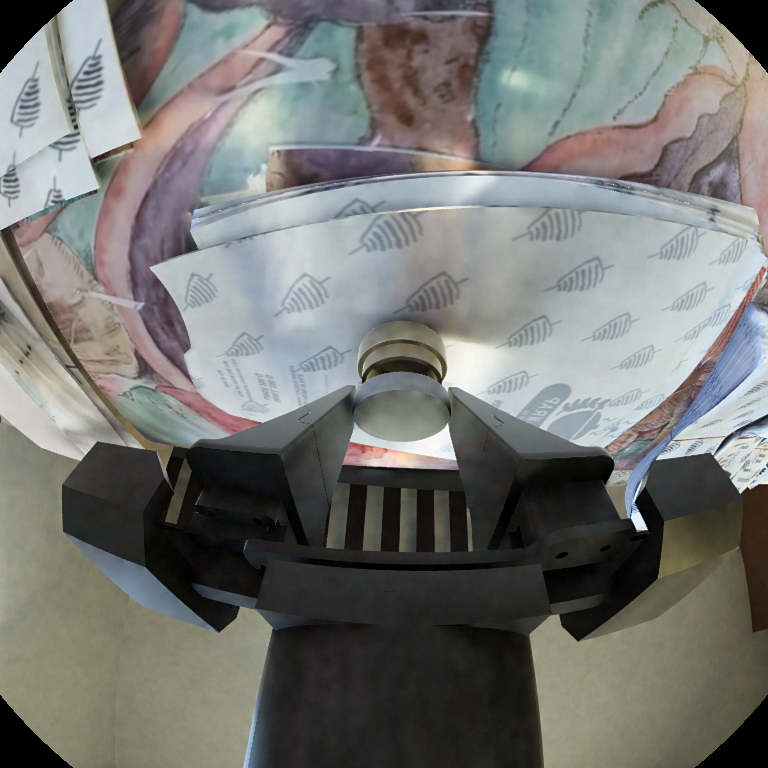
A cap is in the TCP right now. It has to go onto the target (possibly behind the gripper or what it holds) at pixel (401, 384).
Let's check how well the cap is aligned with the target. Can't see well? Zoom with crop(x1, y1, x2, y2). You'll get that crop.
crop(330, 310, 480, 460)
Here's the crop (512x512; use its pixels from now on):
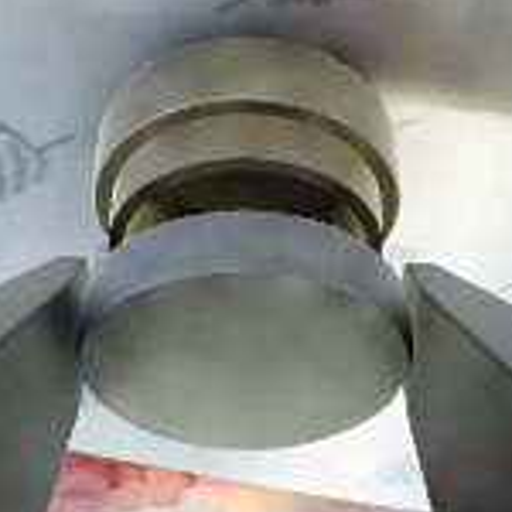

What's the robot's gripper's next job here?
Move the cap 2.9 mm toward the viewer. Then guide it straight on.

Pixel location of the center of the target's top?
[245, 253]

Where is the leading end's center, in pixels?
[244, 315]

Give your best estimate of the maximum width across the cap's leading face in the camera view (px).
328

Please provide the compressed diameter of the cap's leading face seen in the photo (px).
191

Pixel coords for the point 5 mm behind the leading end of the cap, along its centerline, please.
[244, 349]

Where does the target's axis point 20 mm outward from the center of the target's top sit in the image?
[242, 393]

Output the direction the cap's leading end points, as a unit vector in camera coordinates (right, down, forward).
[0.04, -0.78, 0.62]

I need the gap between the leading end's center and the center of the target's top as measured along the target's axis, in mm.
7.1

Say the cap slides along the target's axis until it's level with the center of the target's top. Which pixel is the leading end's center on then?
[245, 268]

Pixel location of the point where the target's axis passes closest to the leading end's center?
[244, 300]
